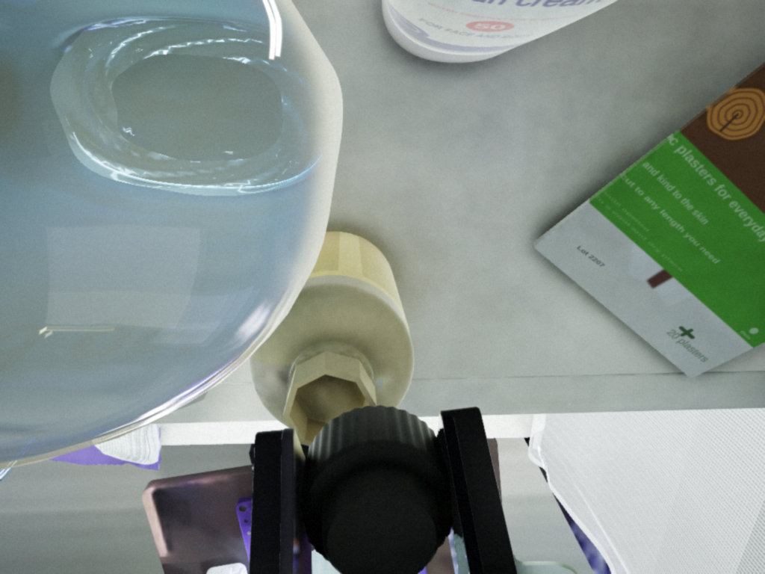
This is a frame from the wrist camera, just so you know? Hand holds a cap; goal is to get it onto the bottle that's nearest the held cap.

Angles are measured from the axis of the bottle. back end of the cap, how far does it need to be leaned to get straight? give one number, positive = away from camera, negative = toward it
+2°
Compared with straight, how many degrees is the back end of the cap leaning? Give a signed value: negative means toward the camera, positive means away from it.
-2°
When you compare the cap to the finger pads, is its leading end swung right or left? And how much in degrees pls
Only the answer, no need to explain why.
0°
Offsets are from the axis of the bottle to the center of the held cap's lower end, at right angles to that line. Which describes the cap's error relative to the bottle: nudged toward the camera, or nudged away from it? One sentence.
It's nudged toward the camera.
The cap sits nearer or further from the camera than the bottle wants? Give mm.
Nearer, 2.3 mm.
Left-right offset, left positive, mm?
-9.5 mm
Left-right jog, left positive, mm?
9.5 mm
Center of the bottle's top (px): [329, 411]
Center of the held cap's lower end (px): [375, 468]
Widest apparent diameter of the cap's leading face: 141 px
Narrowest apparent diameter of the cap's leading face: 124 px
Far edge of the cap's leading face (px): [375, 528]
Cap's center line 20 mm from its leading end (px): [381, 538]
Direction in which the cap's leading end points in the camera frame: [-0.06, -0.26, 0.96]
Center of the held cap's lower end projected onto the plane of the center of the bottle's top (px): [370, 402]
